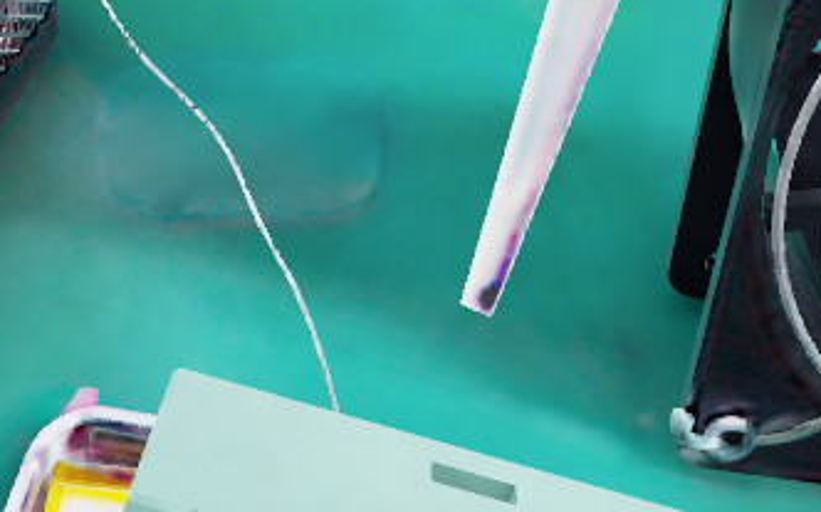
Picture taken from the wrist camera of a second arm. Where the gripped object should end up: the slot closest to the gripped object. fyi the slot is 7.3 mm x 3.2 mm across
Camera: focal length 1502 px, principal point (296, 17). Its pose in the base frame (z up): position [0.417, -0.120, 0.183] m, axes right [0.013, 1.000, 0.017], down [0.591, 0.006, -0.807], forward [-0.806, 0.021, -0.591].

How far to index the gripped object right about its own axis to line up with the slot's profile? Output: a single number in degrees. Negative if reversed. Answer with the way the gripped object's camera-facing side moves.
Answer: 16.1
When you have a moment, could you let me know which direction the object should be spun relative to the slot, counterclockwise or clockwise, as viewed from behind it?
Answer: Counterclockwise
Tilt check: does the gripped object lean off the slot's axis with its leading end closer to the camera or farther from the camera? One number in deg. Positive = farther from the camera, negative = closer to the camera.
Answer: 1.3
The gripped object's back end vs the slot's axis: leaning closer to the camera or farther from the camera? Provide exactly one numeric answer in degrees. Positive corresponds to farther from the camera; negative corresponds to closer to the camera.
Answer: -1.3
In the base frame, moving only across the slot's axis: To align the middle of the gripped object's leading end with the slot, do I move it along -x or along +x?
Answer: +x
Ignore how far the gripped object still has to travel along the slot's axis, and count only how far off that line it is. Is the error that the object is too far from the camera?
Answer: Yes
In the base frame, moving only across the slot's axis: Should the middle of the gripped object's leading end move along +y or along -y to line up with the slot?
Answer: +y
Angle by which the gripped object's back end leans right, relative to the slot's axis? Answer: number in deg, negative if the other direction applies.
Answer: 1.0
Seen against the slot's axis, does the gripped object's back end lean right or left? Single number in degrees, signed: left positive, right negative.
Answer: -1.0
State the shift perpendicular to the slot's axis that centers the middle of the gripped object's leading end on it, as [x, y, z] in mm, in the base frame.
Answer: [4.8, 2.8, 1.1]
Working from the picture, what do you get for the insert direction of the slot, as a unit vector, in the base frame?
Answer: [0.36, -0.25, -0.90]
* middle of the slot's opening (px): (473, 483)
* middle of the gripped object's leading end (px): (476, 309)
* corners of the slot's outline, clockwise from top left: (431, 461), (515, 485), (517, 506), (431, 481)
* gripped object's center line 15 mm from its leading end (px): (532, 145)
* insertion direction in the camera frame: [-0.26, 0.94, 0.24]
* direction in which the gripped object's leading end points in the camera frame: [-0.27, 0.93, 0.26]
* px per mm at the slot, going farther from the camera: 5.9
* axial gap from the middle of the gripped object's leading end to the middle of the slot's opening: 12.9 mm
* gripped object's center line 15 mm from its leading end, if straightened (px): (529, 143)
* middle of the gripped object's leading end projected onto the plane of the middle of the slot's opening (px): (433, 444)
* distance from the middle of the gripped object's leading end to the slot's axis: 5.7 mm
